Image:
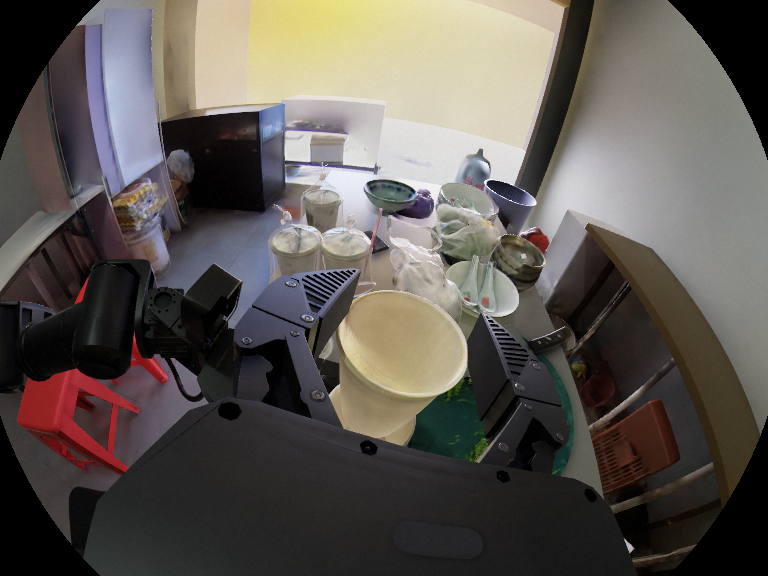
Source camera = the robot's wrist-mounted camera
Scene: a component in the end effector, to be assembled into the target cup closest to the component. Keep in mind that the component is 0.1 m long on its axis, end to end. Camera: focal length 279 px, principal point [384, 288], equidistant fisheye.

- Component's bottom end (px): [372, 409]
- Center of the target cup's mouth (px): [369, 415]
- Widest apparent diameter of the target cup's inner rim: 89 px
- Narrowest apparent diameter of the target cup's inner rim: 80 px
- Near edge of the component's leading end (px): [365, 437]
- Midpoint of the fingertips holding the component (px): [415, 305]
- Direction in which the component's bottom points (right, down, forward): [-0.22, 0.76, 0.62]
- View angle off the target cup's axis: 20.9°
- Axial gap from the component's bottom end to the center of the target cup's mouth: 3.9 mm
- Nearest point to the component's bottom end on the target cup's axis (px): [370, 413]
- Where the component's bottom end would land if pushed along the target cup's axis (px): [372, 411]
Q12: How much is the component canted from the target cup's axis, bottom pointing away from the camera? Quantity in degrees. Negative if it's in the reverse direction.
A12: -5.1
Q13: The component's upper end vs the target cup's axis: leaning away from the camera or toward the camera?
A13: Away
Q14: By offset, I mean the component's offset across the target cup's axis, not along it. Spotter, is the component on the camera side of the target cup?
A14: No
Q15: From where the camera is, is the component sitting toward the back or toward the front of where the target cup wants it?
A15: back
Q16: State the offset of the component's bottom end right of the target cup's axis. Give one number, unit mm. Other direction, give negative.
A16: 1.0
